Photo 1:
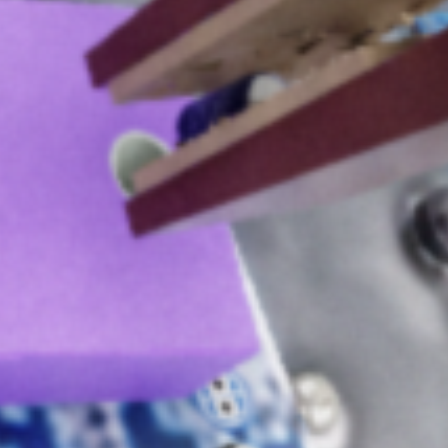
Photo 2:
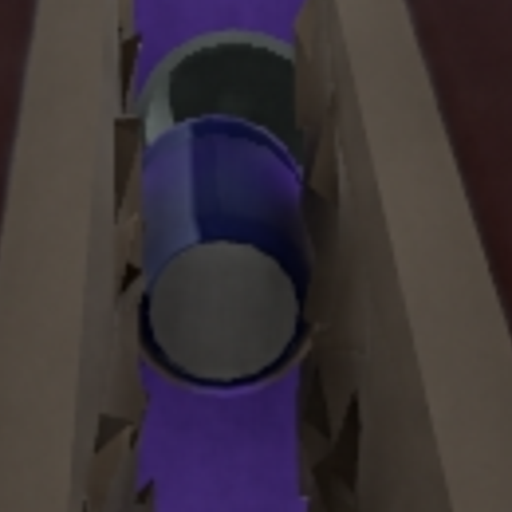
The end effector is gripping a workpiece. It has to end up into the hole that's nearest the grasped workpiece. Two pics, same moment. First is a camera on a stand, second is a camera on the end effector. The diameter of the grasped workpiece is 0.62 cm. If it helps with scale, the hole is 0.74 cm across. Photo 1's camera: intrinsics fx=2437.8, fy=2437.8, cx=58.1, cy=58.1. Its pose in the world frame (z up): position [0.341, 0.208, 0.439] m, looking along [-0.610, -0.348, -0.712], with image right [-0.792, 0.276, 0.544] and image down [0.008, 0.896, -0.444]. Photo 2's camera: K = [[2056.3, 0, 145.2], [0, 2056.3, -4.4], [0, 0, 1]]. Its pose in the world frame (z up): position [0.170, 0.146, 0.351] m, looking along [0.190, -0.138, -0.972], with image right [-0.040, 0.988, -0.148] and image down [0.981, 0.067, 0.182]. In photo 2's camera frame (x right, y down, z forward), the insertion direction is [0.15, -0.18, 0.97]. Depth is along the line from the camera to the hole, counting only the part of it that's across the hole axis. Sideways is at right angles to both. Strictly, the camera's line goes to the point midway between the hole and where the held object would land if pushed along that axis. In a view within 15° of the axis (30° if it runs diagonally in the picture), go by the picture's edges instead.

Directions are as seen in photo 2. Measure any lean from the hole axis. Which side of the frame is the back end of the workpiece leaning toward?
Right
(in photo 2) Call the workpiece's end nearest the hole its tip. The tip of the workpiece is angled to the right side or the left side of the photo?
It is angled to the left side.
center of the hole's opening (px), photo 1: [147, 171]
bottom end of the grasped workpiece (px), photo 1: [200, 134]
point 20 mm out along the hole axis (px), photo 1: [272, 81]
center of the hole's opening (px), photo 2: [237, 133]
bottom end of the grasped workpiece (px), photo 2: [215, 193]
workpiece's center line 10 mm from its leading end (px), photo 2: [222, 300]
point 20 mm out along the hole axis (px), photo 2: [169, 292]
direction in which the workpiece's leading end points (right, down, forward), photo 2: [0.01, -0.25, 0.97]
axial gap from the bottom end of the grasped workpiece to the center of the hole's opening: 8.7 mm
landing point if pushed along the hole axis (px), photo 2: [240, 133]
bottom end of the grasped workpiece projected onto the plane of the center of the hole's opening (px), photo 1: [147, 172]
